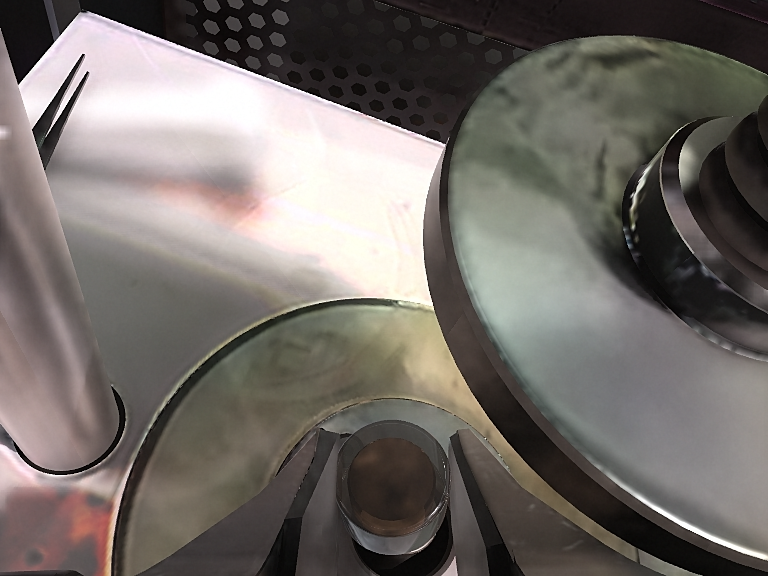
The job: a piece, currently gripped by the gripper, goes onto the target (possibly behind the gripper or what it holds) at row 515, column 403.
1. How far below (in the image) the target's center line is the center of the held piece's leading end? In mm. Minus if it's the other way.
0

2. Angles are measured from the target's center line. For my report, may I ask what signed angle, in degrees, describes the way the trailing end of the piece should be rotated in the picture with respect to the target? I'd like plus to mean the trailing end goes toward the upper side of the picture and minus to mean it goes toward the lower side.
-3°

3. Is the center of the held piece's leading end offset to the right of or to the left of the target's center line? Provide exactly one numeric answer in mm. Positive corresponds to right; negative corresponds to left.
-7

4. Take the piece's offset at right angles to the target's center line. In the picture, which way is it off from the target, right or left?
left

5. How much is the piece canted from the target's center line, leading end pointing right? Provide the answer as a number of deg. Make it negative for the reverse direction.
14
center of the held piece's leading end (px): x=392, y=498
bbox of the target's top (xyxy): [367, 477, 440, 554]
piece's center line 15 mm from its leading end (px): x=391, y=477
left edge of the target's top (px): x=367, y=513
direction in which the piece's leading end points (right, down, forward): [0.02, 0.55, 0.84]
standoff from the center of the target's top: 17 mm
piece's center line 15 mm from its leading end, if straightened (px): x=408, y=481
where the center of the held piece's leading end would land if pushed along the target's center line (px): x=376, y=513
